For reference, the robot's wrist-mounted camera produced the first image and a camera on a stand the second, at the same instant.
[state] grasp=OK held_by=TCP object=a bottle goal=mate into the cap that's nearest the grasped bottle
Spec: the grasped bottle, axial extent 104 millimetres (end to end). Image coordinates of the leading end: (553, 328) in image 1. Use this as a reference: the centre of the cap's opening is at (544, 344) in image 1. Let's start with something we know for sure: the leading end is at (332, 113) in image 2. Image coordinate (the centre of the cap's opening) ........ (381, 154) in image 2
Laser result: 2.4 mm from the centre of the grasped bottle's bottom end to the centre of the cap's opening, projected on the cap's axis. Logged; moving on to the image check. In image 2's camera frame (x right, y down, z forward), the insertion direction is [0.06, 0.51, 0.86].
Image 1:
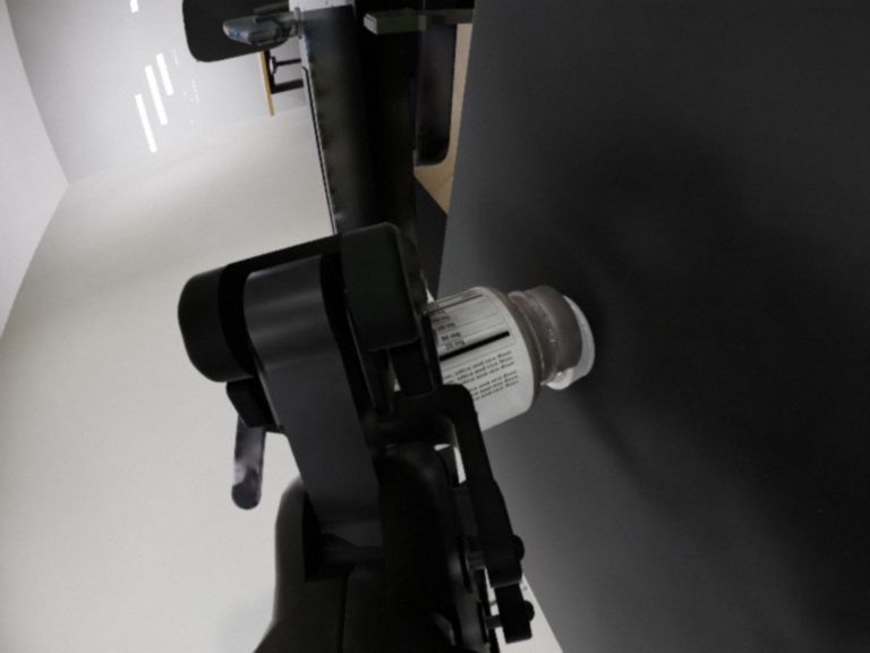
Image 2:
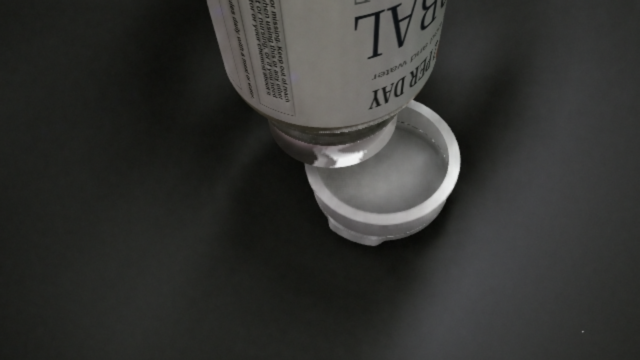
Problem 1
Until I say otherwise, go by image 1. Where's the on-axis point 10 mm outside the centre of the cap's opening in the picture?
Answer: (524, 352)
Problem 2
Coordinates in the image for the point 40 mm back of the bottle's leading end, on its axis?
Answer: (464, 363)
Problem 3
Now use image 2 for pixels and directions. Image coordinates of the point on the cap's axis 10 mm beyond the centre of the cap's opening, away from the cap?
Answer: (382, 132)
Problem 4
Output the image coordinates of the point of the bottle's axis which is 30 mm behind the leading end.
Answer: (328, 31)
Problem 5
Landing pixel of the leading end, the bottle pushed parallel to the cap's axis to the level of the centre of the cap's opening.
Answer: (332, 119)
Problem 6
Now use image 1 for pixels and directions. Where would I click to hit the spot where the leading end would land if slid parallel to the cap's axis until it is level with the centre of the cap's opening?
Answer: (558, 326)
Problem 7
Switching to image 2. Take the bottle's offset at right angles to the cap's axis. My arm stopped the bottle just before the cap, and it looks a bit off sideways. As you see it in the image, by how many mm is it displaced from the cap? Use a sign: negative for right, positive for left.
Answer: +13.1 mm
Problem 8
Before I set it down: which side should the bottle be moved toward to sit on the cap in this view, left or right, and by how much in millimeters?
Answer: Right, 13.1 millimeters
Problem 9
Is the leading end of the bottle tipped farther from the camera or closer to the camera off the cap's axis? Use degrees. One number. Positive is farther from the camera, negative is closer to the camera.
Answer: -1
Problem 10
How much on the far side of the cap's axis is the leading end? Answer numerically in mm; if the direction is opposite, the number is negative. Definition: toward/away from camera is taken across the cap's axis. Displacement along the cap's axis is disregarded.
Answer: 12.1
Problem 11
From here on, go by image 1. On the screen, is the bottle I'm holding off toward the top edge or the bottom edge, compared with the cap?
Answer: top
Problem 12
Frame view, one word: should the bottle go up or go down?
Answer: down
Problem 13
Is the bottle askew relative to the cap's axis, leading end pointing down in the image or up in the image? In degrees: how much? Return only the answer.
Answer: up, 1°
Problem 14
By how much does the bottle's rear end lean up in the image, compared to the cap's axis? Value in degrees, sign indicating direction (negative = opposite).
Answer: -1
